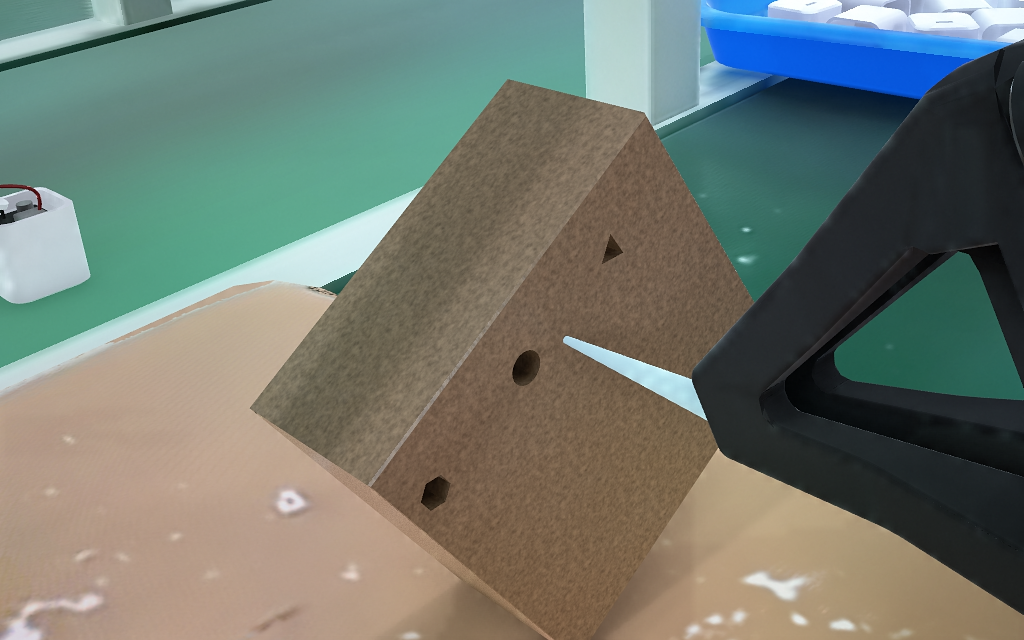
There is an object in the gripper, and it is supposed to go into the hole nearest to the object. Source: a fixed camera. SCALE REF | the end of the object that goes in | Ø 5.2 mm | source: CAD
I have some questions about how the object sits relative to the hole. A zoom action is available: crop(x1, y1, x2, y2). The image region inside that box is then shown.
crop(470, 190, 710, 430)
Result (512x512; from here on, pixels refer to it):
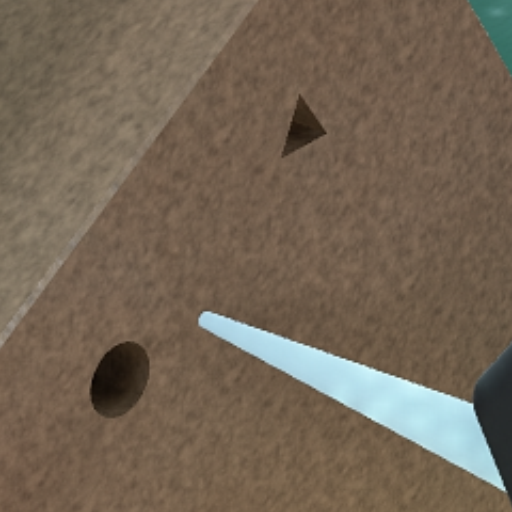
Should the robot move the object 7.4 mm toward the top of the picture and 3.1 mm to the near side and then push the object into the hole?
Not yet. That move goes the wrong way. Move the object 7.4 mm toward the bottom of the picture and 3.1 mm to the near side. Then slide it straight in.
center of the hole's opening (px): (120, 379)
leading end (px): (204, 319)
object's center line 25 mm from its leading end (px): (435, 421)
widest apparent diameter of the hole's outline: 81 px
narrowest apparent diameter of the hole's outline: 53 px
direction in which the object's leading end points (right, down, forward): [-0.67, -0.30, 0.68]
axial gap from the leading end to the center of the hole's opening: 3.0 mm
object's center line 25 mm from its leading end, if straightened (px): (436, 420)
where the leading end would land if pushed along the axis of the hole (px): (179, 308)
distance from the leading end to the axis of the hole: 8.1 mm
